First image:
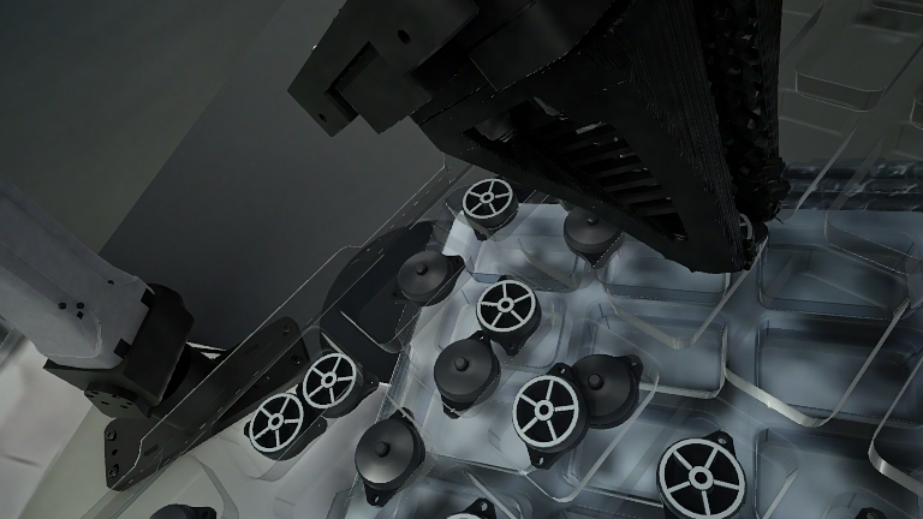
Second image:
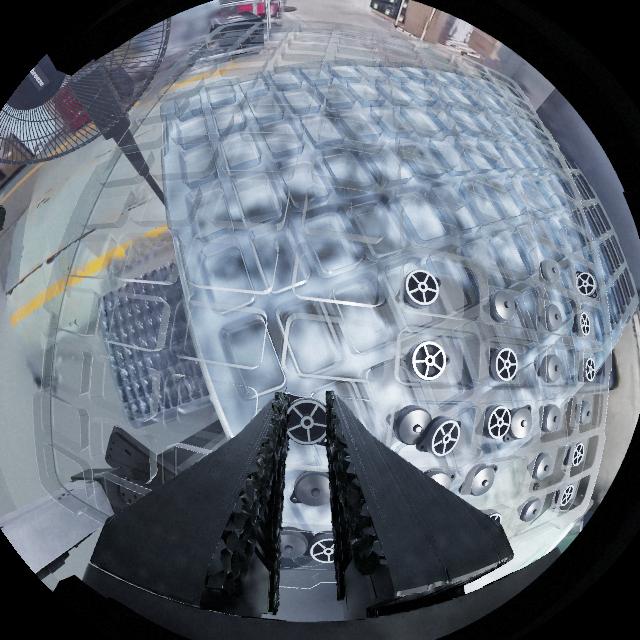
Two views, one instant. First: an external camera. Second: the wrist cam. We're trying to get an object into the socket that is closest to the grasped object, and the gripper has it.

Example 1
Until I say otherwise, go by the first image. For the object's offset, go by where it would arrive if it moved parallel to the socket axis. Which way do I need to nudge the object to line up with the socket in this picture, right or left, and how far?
Left, 6.3 mm
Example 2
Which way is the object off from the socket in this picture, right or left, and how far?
Right, 6.3 mm
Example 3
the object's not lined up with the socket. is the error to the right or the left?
to the right
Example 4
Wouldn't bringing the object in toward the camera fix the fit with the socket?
Yes
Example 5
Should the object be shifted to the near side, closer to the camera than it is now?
Yes
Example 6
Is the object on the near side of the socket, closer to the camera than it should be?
No
